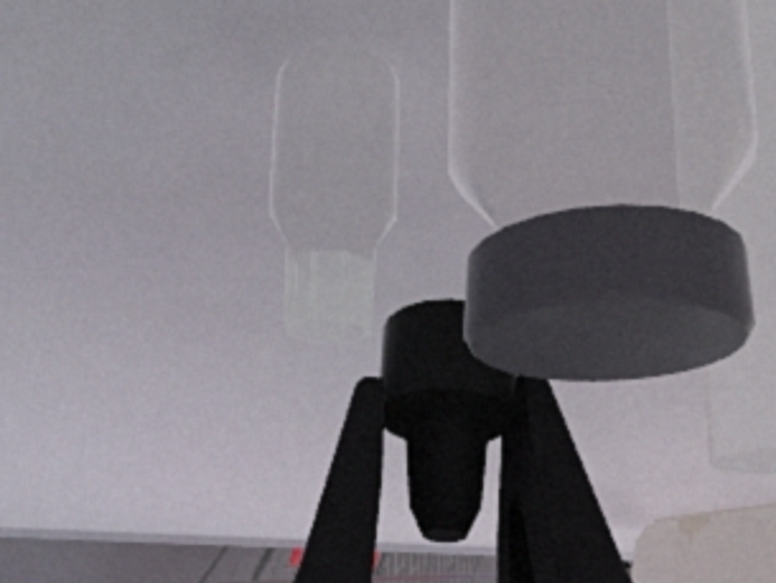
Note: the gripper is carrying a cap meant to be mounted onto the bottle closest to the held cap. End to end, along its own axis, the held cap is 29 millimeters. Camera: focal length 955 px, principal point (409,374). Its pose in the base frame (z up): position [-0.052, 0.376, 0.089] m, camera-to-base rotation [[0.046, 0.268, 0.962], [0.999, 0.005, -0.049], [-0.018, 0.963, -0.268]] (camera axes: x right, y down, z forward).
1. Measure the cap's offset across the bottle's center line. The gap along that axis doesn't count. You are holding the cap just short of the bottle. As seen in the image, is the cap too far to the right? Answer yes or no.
Yes
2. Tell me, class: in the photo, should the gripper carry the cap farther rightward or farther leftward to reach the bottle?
It should carry it farther leftward.
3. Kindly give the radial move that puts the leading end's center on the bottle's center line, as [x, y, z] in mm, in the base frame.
[10.4, -18.2, 0.0]
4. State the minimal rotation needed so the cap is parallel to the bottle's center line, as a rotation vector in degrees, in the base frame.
[0, 12, 0]
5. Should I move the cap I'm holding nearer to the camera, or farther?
I should move it farther.
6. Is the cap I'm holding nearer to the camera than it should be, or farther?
It's nearer than it should be.
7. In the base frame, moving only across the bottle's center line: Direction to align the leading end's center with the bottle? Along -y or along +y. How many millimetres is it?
18 mm -y
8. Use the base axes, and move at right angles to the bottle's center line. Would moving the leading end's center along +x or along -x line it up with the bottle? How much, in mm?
10 mm +x
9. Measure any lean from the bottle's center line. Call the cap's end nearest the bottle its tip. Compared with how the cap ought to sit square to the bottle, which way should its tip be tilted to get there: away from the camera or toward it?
Toward it
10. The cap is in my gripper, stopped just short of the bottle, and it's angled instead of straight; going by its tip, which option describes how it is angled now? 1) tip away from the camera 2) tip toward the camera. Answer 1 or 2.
1
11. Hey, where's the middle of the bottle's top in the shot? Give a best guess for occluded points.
(328,331)
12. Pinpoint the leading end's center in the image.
(448,333)
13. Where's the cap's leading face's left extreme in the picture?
(382,330)
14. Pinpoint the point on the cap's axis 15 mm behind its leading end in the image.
(448,432)
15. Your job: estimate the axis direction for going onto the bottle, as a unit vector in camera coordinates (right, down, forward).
[0.02, -0.96, 0.27]
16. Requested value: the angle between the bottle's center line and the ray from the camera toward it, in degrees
72
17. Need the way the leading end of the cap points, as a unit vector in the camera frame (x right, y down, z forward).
[0.02, -0.89, 0.46]
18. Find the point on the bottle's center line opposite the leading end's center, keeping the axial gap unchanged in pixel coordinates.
(327,354)
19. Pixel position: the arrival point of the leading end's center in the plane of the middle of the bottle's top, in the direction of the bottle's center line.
(449,308)
